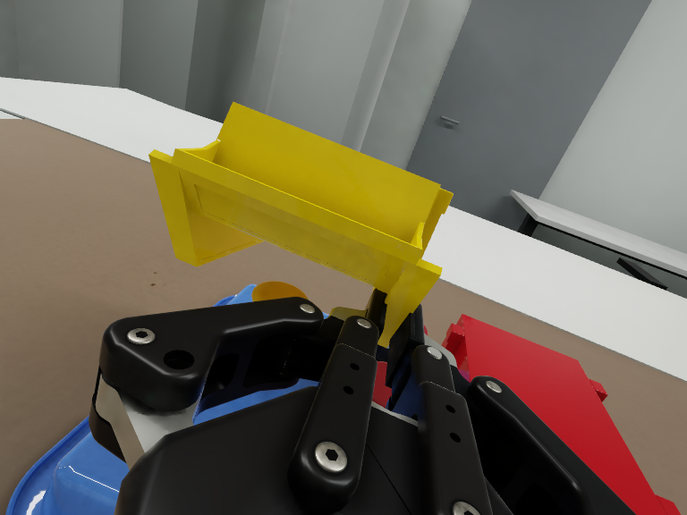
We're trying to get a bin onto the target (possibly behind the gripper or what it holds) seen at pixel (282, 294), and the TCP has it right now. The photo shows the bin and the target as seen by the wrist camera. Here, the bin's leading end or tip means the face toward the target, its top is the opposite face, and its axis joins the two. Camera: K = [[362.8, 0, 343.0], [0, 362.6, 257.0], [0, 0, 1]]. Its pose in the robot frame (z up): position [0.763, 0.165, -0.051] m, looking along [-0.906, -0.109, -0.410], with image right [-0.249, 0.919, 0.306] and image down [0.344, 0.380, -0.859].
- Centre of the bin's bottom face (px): [311, 271]
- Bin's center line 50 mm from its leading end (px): [338, 200]
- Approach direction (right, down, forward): [-0.31, 0.86, 0.41]
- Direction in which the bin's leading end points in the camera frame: [-0.37, 0.91, 0.21]
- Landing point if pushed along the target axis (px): [301, 300]
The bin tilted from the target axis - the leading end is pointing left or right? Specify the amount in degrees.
Left, 4°
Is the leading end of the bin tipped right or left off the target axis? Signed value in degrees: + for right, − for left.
-4
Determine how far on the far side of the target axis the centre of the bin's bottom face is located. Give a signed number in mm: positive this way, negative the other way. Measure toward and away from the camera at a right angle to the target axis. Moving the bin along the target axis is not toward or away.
-0.2
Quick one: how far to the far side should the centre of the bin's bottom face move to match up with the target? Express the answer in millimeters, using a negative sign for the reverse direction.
+0.2
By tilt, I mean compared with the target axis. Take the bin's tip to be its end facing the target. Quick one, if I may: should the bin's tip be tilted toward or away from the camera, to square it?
Away
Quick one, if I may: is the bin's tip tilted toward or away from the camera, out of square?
Toward
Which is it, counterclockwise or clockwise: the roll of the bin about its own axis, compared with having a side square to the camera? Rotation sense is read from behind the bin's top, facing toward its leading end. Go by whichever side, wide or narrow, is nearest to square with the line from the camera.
Clockwise
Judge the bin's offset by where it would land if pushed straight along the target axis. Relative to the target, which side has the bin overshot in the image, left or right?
Right
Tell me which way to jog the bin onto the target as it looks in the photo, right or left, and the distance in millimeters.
Left, 14.0 millimeters
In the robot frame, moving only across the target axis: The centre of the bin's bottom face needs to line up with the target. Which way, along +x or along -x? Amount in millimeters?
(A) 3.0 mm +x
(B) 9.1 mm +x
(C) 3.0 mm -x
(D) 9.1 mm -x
A
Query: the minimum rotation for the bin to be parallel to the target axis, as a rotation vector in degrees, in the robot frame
[1, 12, 0]
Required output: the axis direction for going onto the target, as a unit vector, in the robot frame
[0.00, 0.00, -1.00]
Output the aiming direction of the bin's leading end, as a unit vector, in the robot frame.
[0.22, -0.02, -0.98]
